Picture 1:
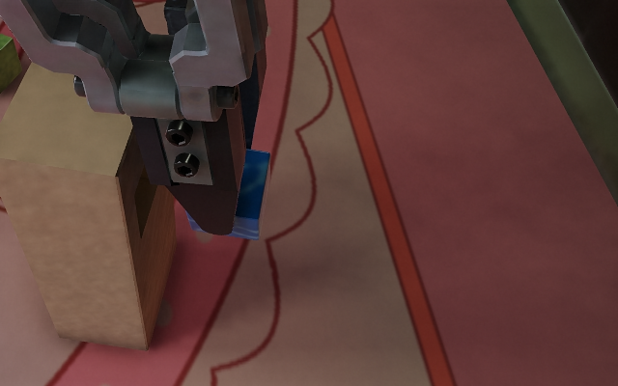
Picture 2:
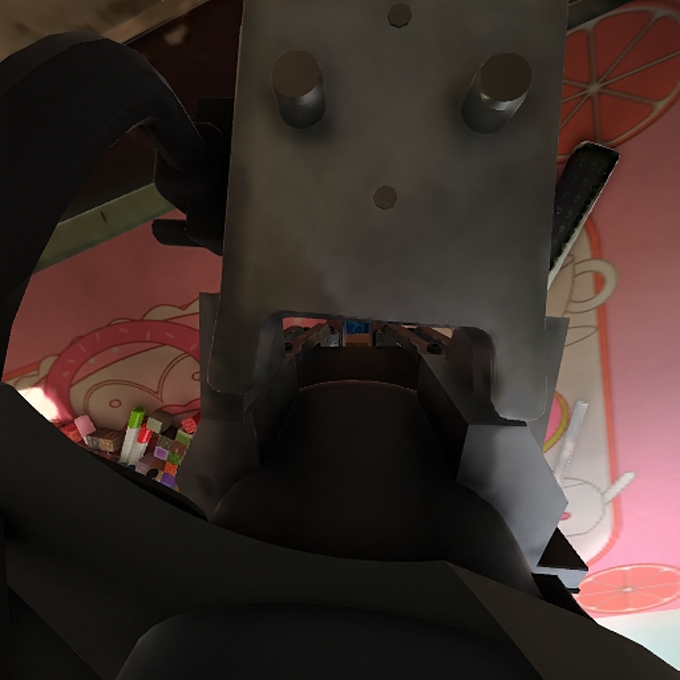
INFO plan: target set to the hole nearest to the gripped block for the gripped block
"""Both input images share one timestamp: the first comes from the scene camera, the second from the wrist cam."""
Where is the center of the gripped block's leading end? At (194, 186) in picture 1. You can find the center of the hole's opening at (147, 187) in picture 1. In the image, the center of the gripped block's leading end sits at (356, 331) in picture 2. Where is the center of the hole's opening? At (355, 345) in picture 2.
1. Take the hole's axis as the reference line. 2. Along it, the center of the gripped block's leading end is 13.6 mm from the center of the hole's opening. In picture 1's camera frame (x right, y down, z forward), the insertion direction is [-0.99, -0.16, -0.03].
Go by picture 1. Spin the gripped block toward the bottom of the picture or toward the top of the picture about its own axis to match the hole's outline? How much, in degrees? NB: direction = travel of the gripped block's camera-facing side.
16° up
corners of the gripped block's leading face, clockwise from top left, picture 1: (198, 139), (204, 167), (190, 231), (183, 208)
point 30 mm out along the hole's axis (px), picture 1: (251, 203)
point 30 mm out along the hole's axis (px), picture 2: (355, 312)
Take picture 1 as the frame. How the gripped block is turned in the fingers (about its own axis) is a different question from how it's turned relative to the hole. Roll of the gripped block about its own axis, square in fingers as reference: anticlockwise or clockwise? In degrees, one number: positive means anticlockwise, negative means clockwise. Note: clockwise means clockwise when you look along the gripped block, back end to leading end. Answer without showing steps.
17
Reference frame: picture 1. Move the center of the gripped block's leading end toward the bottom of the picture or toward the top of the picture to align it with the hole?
down
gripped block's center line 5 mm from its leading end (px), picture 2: (356, 326)
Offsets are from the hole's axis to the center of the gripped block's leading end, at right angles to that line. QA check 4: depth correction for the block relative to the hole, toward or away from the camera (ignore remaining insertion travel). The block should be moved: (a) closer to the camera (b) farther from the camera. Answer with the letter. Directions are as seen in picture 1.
b
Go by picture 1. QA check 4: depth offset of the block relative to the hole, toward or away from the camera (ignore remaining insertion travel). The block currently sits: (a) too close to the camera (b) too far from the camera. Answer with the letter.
a
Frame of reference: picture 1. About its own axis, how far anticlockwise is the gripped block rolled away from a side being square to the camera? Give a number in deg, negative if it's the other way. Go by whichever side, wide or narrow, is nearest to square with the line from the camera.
-20
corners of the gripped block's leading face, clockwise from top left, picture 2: (342, 330), (363, 329), (371, 333), (347, 334)
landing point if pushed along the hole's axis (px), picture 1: (146, 179)
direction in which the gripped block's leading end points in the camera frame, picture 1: [-0.99, -0.15, -0.01]
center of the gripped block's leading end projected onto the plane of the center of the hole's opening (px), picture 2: (356, 346)
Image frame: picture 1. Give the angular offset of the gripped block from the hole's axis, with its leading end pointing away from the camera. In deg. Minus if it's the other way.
1
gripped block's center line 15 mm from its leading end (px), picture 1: (247, 195)
